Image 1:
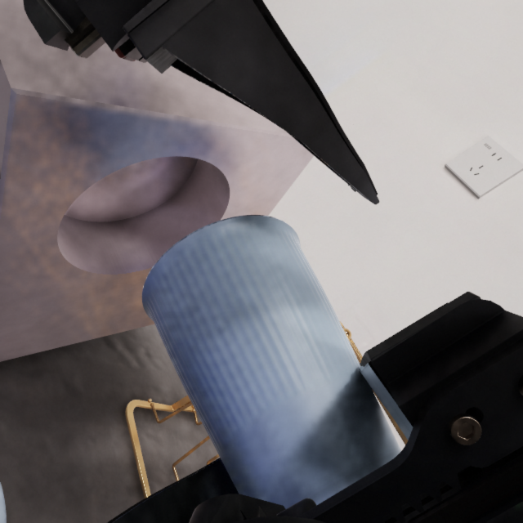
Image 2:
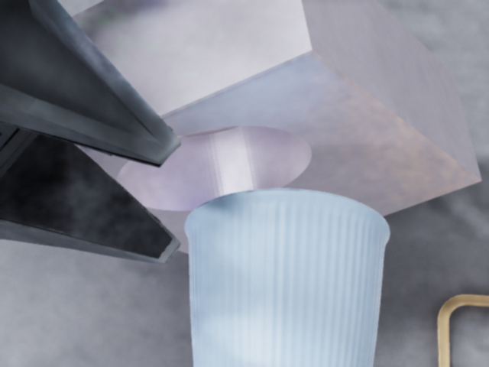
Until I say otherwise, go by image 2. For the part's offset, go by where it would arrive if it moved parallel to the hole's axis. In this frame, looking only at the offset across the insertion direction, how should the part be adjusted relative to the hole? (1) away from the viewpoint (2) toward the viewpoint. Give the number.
1
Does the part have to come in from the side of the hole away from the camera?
No
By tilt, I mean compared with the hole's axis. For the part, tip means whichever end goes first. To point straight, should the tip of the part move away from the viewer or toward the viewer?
toward
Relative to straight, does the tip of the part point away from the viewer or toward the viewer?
away
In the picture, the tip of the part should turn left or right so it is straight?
left
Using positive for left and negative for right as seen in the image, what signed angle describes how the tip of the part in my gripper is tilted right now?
-12.0°
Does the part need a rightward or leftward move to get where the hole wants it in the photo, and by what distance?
Leftward, 26 mm
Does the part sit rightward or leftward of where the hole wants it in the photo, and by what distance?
Rightward, 26 mm
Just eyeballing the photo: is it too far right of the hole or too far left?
It's too far right.
